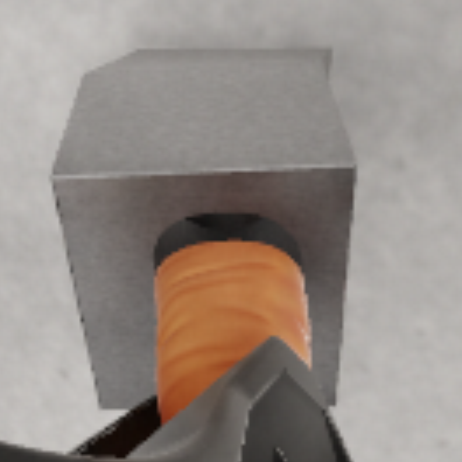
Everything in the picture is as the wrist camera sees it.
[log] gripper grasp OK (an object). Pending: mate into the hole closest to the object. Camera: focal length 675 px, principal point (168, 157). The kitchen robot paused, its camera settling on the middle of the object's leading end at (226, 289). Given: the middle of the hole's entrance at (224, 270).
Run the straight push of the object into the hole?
Yes. It's lined up and straight, so slide it straight in.
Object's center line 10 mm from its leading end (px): (229, 327)
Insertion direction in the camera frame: [0.04, -0.55, 0.84]
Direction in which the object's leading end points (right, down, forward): [0.02, -0.57, 0.82]
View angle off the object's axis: 46°
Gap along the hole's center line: 5.8 mm
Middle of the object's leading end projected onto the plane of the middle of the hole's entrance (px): (226, 270)
